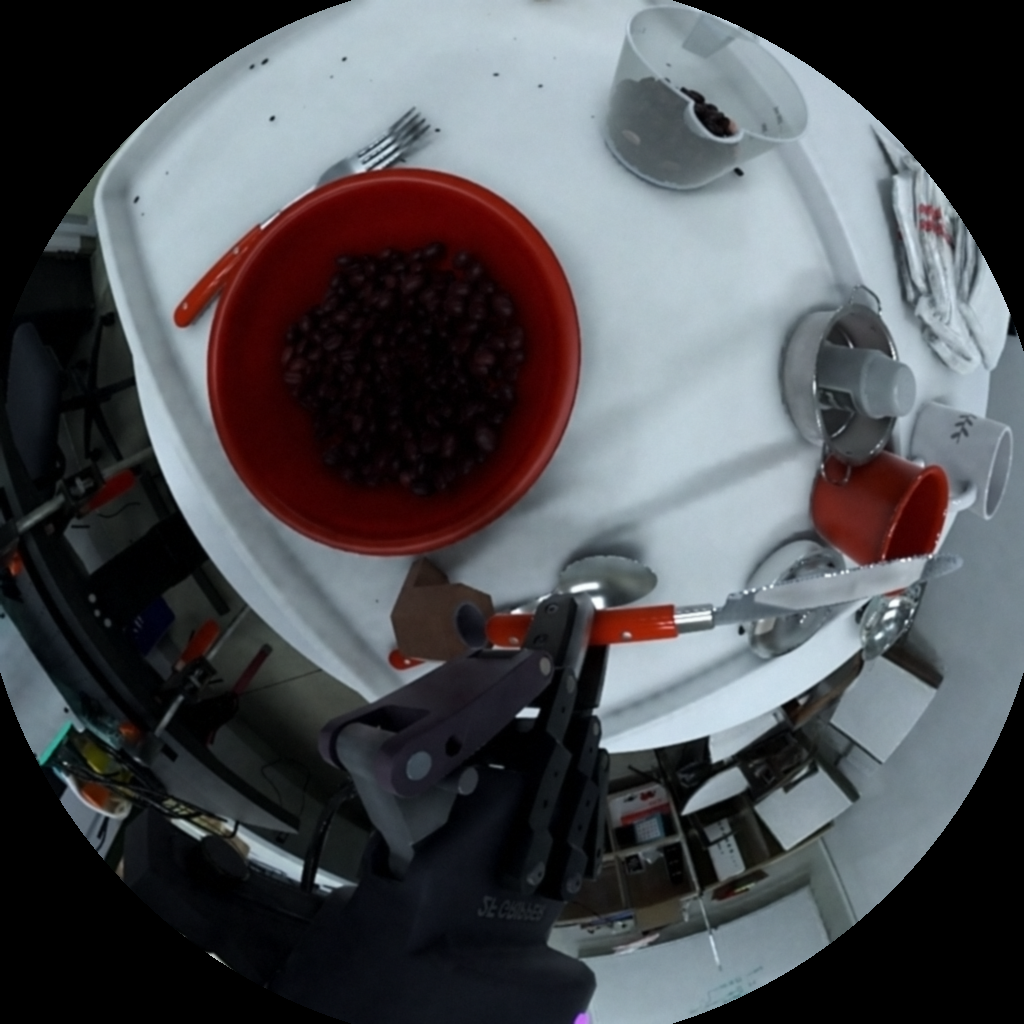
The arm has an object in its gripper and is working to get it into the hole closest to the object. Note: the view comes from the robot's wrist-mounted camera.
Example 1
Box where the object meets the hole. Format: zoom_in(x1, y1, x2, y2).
zoom_in(420, 460, 670, 710)
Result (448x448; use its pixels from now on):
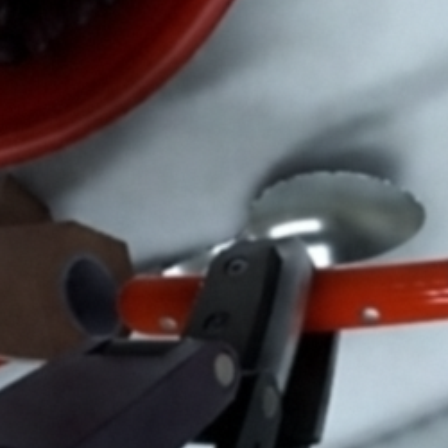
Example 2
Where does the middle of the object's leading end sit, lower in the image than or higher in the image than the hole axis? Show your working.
Leading end at (122, 307), hole at (93, 298)
Gap along the axis ≈ 2.6 mm
Pushed straight in, it lands at (115, 307)
Its miss has a component of 8.8 px toward the bottom of the picture
Scale that way ≈ 3.75 px/mm
Offset = 8.8 / 3.75 = 2.3 mm
=> lower
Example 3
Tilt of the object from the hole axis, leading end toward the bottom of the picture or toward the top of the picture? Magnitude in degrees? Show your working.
Leading end at (122, 307)
50 mm back along its center line: (301, 301)
If it were straight, that would be at (294, 302)
The difference has a component of 0.1 px toward the top of the picture
At about 4.37 px/mm, that's 0.1 / 4.37 = 0.0 mm
Its rear end leans asin(0.0 / 50) = 0° that way
=> 0 degrees
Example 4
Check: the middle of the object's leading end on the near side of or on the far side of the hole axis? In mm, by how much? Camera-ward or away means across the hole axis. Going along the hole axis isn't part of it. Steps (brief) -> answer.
Leading end at (122, 307), hole at (93, 298)
Gap along the axis ≈ 2.6 mm
Pushed straight in, it lands at (115, 307)
Its miss has a component of 22.1 px to the far side
Scale that way ≈ 2.55 px/mm
Offset = 22.1 / 2.55 = 8.7 mm
=> far side, 8.7 mm
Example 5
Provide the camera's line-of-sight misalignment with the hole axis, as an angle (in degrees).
47 degrees
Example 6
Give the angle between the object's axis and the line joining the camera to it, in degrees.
54 degrees
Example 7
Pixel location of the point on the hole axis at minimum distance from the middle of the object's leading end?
(100, 298)
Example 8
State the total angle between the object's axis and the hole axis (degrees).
4 degrees
